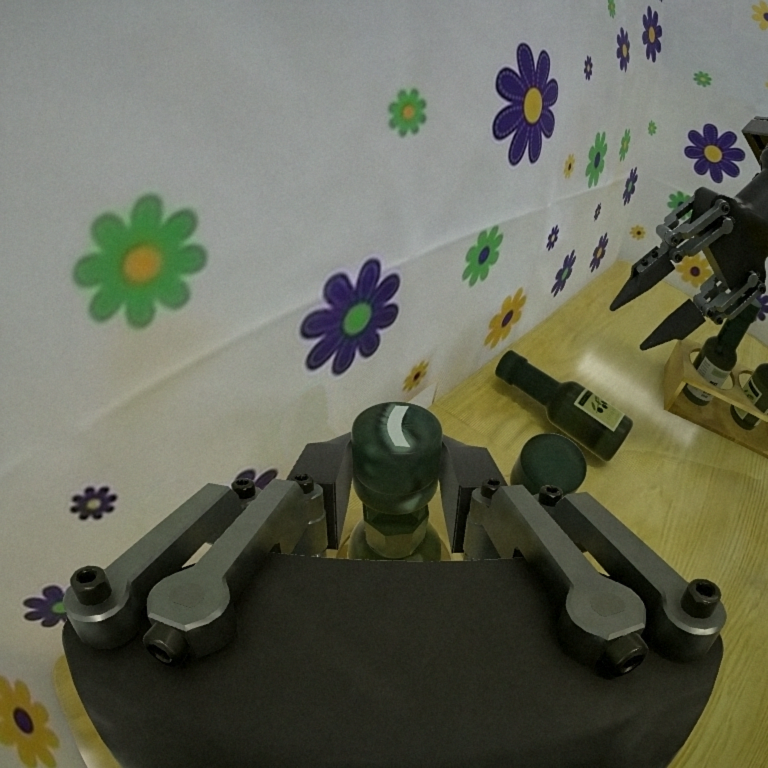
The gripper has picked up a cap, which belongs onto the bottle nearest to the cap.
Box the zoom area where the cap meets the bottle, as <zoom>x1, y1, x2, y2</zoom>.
<zoom>310, 400, 470, 560</zoom>
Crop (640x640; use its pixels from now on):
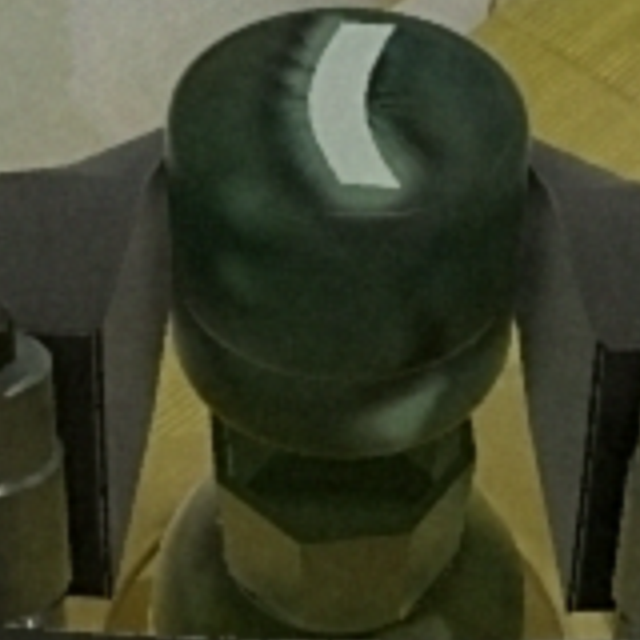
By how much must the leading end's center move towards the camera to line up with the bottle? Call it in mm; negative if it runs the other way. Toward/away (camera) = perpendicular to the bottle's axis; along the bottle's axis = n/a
6.3
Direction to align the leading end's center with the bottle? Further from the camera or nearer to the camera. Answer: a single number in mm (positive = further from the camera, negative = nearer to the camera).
-6.3
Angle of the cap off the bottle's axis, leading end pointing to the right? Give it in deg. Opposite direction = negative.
-1.0
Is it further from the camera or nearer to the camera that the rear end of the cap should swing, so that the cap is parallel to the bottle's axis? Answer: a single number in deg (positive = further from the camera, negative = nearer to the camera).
-14.9
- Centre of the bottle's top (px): (340, 420)
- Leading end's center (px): (340, 340)
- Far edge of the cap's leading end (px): (341, 231)
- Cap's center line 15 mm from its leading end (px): (344, 222)
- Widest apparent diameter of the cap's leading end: 329 px
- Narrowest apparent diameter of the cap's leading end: 234 px
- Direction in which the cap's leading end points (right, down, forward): [-0.01, 0.86, 0.51]
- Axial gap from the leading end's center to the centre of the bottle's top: 4.4 mm
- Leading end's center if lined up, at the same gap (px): (340, 399)
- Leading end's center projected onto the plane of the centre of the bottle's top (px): (340, 362)
